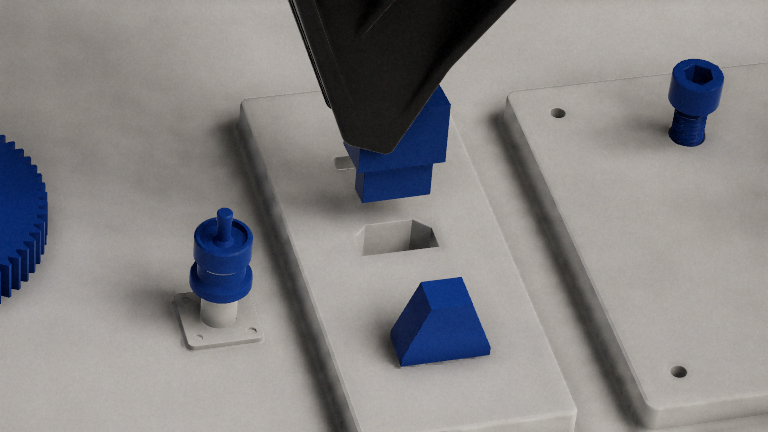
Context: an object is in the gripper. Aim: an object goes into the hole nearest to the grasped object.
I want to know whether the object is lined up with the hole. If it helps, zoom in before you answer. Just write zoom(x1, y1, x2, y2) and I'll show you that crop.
zoom(280, 110, 470, 300)
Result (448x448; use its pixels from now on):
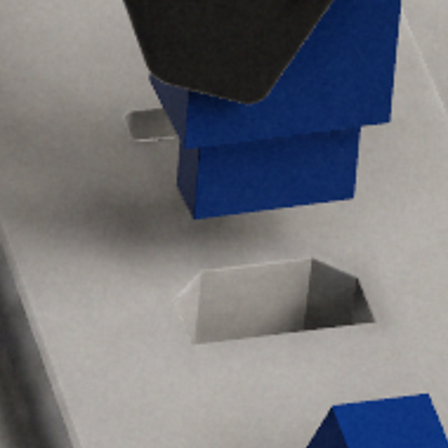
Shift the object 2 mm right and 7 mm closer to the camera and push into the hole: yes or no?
No. Swing the object's tail end 6 degrees closer to the camera, pivoting on its lower end. Then make that move, and slide it straight in.
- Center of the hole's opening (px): (270, 298)
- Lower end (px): (262, 186)
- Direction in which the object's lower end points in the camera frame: [-0.07, 0.80, 0.59]
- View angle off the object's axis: 54 degrees
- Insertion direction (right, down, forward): [-0.08, 0.74, 0.67]
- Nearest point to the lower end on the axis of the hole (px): (277, 234)
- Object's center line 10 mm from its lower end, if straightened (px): (270, 109)
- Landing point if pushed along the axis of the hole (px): (255, 249)
